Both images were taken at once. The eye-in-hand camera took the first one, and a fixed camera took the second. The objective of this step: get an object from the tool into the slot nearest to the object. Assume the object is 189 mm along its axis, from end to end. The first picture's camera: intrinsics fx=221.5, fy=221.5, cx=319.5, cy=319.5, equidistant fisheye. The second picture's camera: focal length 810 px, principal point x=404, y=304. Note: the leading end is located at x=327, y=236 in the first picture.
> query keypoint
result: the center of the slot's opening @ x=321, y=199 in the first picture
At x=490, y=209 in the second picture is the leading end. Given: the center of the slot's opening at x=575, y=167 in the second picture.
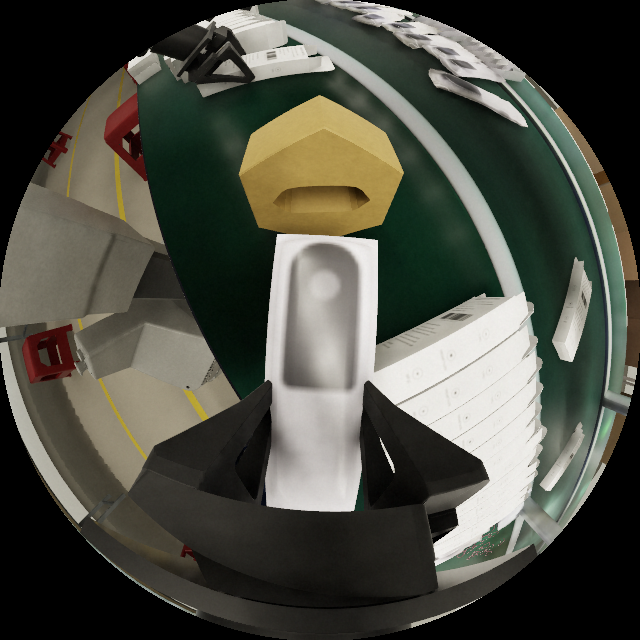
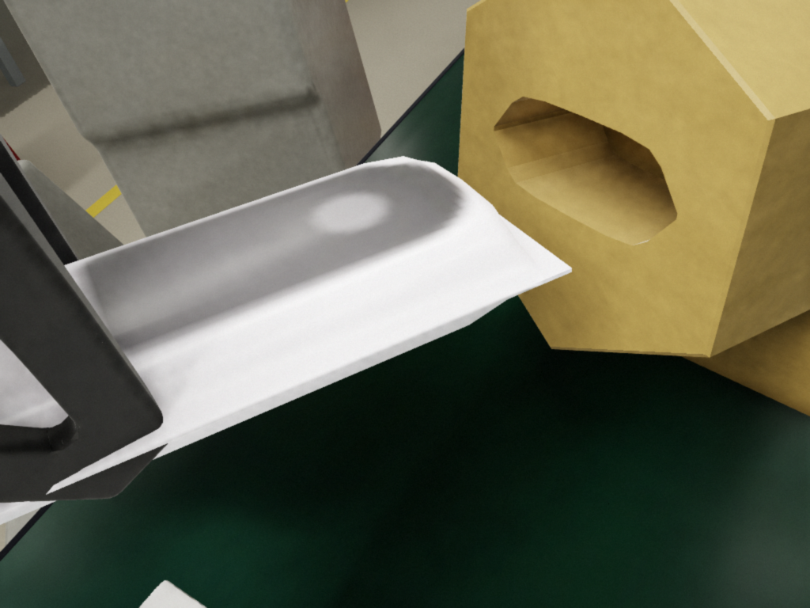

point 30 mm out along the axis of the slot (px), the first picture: x=324, y=242
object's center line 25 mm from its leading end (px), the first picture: x=324, y=281
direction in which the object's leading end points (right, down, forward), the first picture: [0.06, -1.00, 0.07]
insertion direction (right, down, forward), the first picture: [-0.04, -0.98, 0.21]
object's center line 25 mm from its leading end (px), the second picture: x=379, y=251
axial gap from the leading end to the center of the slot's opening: 24.3 mm
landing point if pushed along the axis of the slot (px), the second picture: x=579, y=183
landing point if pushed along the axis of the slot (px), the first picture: x=325, y=202

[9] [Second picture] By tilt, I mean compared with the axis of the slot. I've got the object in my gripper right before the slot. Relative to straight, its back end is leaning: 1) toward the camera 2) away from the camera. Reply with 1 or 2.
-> 2

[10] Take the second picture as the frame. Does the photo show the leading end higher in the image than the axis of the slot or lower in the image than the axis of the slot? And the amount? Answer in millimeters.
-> 3.4 mm lower

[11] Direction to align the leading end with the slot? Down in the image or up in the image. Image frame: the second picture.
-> up

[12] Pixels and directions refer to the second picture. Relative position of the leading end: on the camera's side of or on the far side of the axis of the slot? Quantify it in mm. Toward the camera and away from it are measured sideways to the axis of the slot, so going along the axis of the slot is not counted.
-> 0.2 mm to the camera's side
